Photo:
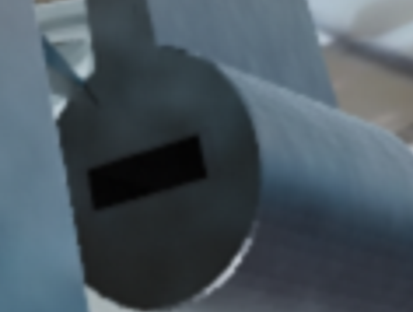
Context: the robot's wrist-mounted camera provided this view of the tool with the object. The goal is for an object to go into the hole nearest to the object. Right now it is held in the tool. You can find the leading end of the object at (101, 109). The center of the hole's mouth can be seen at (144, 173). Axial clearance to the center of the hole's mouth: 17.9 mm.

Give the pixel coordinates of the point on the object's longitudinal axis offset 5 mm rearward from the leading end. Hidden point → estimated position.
(68, 90)

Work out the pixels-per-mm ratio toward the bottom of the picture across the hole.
9.3

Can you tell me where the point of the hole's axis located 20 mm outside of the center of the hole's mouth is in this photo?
(29, 139)

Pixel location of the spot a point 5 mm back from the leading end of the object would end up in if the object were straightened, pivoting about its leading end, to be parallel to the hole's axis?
(70, 99)

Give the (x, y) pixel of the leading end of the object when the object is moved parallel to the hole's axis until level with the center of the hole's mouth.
(202, 142)

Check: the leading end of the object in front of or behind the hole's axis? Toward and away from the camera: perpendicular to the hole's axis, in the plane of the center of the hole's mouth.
in front

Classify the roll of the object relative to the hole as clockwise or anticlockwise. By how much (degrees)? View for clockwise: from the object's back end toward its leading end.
clockwise, 19 deg
